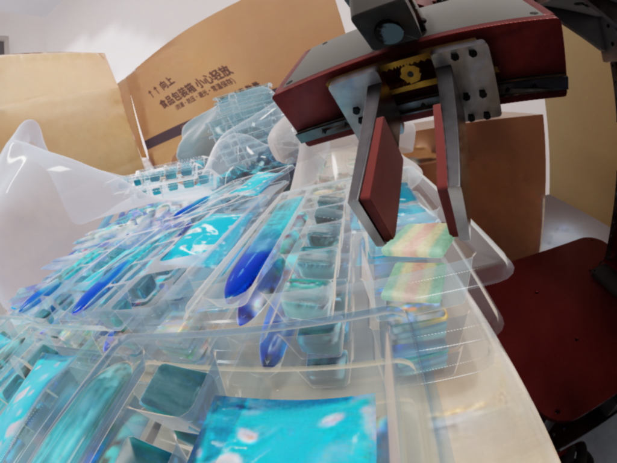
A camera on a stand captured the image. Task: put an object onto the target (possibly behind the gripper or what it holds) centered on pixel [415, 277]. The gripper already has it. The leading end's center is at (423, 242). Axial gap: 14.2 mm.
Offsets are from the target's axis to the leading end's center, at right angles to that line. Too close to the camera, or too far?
Too close.

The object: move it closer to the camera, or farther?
Farther

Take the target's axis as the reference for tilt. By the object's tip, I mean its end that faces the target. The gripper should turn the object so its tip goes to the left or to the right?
So the tip goes to the left.

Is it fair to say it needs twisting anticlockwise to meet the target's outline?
Yes

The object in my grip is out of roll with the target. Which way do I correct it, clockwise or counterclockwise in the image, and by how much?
Counterclockwise, by 12°.

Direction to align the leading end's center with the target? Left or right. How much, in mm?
3.7 mm left

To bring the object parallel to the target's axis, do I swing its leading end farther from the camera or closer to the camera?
farther

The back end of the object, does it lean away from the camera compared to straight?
Yes

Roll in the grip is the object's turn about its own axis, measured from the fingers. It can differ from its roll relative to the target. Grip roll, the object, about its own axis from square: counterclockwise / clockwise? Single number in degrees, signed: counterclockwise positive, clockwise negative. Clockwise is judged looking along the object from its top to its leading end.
-11

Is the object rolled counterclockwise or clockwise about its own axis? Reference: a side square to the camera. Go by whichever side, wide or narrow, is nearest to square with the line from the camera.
clockwise
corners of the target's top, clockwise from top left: (395, 261), (447, 262), (440, 298), (379, 294)
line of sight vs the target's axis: 56 degrees
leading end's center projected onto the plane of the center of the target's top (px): (426, 278)
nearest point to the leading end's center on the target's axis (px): (412, 242)
